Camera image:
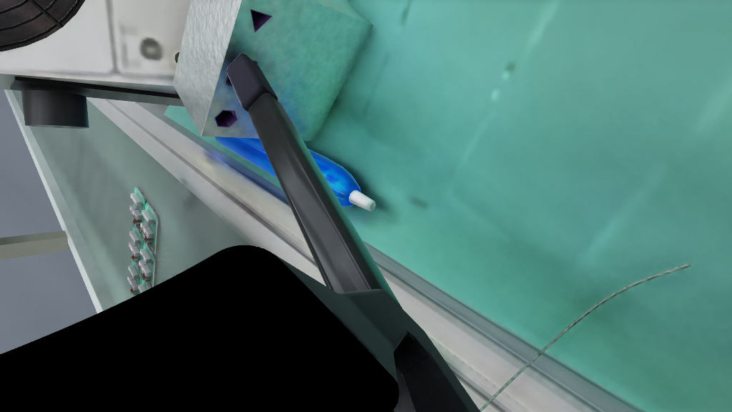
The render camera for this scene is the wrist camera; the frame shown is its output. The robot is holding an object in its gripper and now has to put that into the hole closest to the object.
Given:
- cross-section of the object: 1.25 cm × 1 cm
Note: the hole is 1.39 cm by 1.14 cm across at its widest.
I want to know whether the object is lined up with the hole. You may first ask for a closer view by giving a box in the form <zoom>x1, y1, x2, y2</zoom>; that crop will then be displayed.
<zoom>200, 0, 360, 160</zoom>
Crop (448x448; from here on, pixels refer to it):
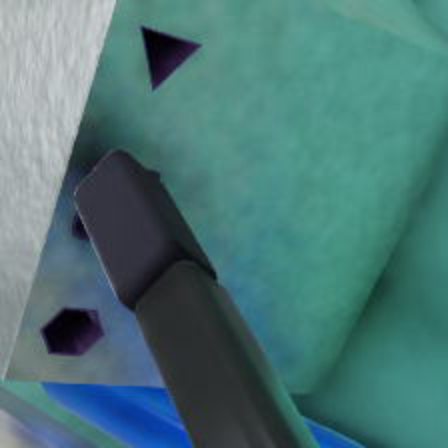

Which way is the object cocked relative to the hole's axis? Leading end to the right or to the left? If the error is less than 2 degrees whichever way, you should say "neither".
right

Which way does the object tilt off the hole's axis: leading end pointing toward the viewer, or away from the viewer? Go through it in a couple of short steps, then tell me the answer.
Leading end at (114, 187)
50 mm back along its center line: (191, 336)
If it were straight, that would be at (250, 379)
The difference has a component of 59.4 px toward the viewer
At about 4.97 px/mm, that's 59.4 / 4.97 = 12.0 mm
Its rear end leans asin(12.0 / 50) = 14° that way, so its leading end points away from the viewer
Final answer: away

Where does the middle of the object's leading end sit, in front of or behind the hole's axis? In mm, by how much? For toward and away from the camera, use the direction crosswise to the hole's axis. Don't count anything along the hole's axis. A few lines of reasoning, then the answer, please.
Leading end at (114, 187), hole at (114, 205)
Gap along the axis ≈ 3.6 mm
Pushed straight in, it lands at (106, 175)
Its miss has a component of 29.8 px toward the viewer
Scale that way ≈ 5.16 px/mm
Offset = 29.8 / 5.16 = 5.8 mm
Final answer: 5.8 mm in front

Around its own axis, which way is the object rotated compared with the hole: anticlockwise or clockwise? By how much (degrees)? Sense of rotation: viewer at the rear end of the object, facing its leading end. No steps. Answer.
25 degrees clockwise

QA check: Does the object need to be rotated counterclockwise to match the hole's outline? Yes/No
Yes

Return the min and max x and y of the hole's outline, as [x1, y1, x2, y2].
[72, 162, 157, 244]

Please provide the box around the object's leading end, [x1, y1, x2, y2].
[67, 141, 160, 230]

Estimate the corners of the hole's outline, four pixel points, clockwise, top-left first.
(95, 162), (157, 175), (133, 244), (72, 234)

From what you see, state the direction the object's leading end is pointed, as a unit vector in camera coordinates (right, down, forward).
[-0.43, -0.65, 0.63]

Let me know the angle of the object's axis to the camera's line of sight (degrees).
24
